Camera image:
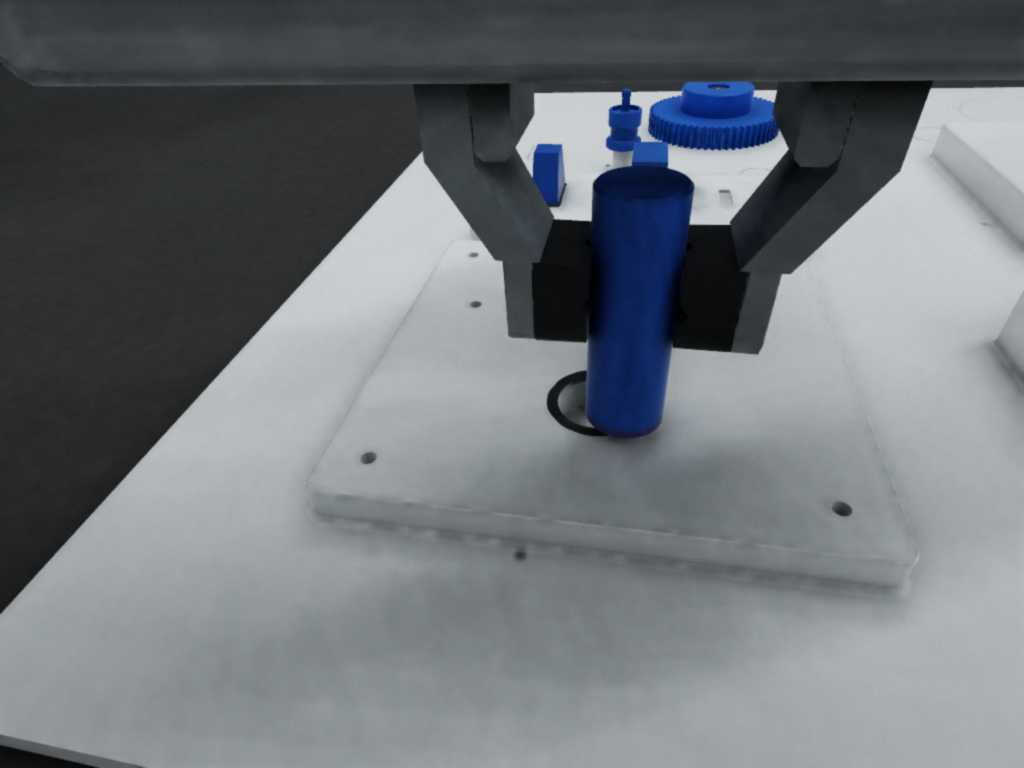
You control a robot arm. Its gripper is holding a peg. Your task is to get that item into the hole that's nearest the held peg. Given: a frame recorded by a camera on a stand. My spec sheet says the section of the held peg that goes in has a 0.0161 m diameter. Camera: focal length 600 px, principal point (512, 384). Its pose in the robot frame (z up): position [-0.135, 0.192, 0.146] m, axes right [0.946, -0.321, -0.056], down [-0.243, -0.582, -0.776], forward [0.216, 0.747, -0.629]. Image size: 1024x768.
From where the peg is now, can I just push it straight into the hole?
Not yet. Move the peg 6 mm left and 5 mm away from the camera. Then guide it straight in.
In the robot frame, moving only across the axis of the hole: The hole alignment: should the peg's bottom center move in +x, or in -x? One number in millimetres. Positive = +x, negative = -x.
-3
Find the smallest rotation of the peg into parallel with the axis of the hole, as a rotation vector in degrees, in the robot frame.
[0, -1, 0]
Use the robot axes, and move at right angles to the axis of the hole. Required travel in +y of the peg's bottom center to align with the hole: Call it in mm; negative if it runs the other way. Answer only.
7
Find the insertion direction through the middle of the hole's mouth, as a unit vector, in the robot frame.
[0.00, 0.00, -1.00]
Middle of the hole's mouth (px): (596, 401)
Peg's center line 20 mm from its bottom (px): (630, 335)
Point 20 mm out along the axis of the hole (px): (599, 326)
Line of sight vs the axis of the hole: 49°
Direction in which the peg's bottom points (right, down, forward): [0.05, 0.78, 0.62]
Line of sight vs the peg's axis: 49°
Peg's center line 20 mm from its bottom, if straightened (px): (629, 336)
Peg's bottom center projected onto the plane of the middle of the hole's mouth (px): (623, 419)
